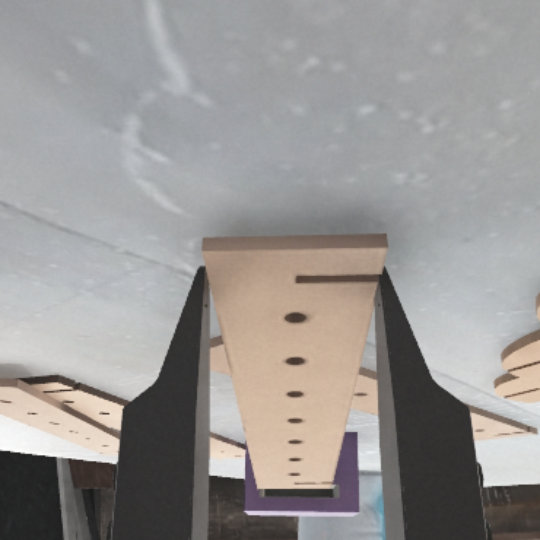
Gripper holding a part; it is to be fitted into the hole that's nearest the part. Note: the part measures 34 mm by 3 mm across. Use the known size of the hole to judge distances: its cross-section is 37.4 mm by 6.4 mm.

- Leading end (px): (294, 485)
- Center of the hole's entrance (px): (299, 490)
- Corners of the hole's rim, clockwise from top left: (262, 483), (336, 484), (336, 497), (262, 496)
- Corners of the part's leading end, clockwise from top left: (257, 482), (331, 481), (331, 488), (257, 489)
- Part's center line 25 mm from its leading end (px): (294, 472)
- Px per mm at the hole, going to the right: 2.0
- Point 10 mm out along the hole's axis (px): (299, 488)
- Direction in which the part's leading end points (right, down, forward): [0.03, 0.44, 0.90]
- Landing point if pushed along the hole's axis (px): (294, 491)
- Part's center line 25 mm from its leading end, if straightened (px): (294, 479)
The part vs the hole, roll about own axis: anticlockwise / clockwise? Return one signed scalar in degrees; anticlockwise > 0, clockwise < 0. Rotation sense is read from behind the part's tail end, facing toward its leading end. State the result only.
1
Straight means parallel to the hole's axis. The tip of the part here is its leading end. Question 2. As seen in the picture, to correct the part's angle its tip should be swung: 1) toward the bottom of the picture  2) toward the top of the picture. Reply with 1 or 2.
2
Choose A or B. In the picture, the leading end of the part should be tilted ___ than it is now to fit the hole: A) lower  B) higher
B
